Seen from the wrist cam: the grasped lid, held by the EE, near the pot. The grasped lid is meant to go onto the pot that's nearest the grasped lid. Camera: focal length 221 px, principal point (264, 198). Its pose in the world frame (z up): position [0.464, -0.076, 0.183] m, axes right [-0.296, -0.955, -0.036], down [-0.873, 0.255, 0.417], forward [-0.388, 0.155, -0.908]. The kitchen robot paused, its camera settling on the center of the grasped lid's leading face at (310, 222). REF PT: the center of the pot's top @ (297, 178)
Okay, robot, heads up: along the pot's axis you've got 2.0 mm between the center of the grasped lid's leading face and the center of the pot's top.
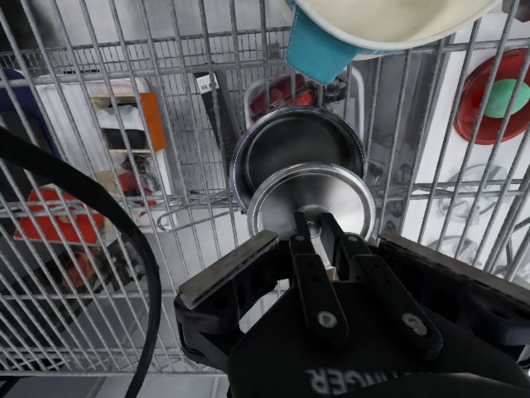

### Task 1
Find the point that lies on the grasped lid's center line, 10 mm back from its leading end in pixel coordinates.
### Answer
(311, 230)
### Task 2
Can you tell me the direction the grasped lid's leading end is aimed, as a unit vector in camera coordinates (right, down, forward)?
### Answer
[0.05, -0.43, 0.90]
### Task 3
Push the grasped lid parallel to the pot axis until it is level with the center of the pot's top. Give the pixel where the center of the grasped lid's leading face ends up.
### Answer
(309, 221)
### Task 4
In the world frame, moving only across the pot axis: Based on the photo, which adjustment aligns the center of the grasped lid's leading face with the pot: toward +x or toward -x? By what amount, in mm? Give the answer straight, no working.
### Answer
37 mm +x
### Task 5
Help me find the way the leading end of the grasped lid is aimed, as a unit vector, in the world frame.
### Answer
[0.01, -0.01, -1.00]
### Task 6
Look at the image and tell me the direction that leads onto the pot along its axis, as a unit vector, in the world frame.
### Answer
[0.00, 0.00, -1.00]
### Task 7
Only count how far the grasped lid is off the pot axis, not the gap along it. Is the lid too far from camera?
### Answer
Yes
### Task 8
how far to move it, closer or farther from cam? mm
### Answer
closer, 37 mm
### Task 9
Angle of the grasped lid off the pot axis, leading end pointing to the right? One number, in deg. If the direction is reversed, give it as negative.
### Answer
0.7
